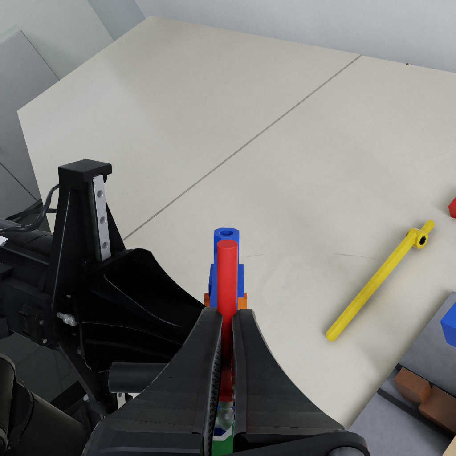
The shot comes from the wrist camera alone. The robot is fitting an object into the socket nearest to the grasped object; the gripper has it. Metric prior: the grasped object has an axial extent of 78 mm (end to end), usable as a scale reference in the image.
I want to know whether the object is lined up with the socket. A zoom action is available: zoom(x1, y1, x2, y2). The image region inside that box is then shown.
zoom(160, 346, 270, 456)
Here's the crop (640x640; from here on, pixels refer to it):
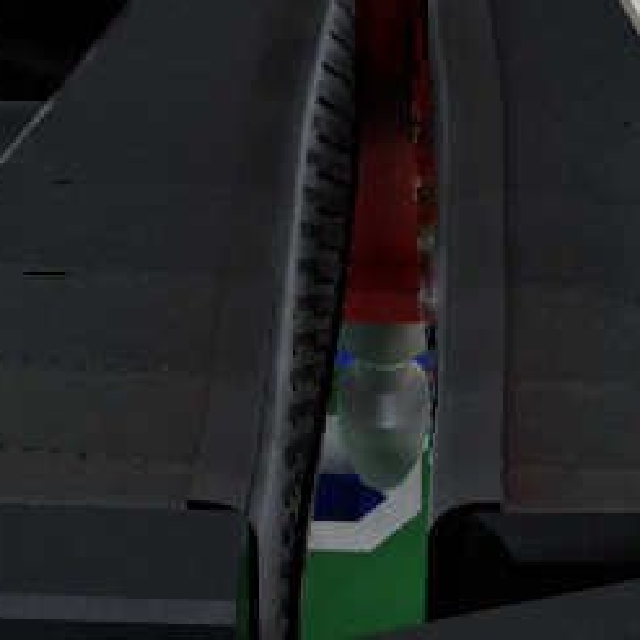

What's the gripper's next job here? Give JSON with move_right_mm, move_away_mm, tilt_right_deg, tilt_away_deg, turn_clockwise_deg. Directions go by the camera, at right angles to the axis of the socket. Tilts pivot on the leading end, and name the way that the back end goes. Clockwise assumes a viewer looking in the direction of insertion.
{"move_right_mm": -3.0, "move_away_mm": 1.7, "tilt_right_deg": 0, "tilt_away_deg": 0, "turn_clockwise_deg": 0}

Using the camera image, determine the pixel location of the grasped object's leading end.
[383, 472]

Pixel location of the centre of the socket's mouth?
[337, 481]

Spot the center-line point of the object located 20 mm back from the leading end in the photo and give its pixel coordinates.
[385, 239]

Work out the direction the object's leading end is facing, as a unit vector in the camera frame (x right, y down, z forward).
[-0.01, 0.90, 0.43]

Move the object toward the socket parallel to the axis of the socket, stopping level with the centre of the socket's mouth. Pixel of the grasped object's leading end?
[382, 503]

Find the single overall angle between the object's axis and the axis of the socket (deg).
1
